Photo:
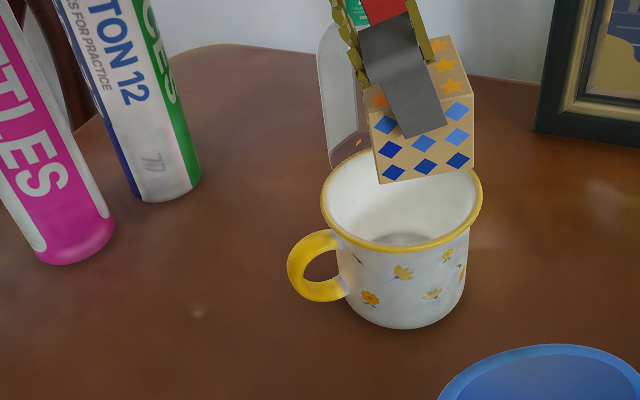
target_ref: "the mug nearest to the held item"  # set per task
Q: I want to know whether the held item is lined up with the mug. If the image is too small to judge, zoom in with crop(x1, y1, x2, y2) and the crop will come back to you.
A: crop(280, 0, 590, 310)
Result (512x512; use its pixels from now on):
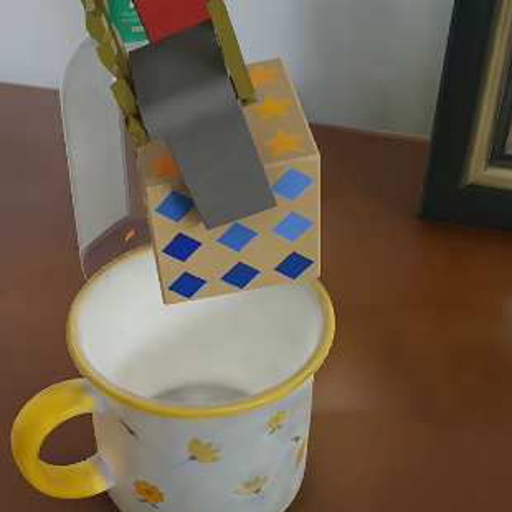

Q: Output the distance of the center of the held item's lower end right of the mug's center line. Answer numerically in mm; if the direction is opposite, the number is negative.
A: 11.6

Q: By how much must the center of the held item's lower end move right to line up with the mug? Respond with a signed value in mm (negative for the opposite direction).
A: -11.6

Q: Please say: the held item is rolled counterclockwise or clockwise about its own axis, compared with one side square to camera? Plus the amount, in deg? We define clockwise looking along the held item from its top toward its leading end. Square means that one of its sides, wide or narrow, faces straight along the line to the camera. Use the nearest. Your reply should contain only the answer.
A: Counterclockwise, 6°

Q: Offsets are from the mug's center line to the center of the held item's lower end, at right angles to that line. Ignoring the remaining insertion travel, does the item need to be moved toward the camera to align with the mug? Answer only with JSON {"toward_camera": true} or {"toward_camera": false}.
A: {"toward_camera": true}

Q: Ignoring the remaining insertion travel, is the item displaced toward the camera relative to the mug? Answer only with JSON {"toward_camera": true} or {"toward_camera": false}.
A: {"toward_camera": false}

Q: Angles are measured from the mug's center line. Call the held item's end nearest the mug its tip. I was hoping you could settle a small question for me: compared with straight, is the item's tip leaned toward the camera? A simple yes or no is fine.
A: No

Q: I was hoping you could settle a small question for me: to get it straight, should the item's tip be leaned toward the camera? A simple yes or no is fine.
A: Yes
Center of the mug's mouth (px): (198, 314)
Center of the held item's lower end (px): (227, 239)
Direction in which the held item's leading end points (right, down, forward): [0.19, 0.65, 0.74]
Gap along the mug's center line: 30.4 mm
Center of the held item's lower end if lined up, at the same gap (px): (196, 252)
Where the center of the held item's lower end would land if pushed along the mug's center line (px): (227, 301)
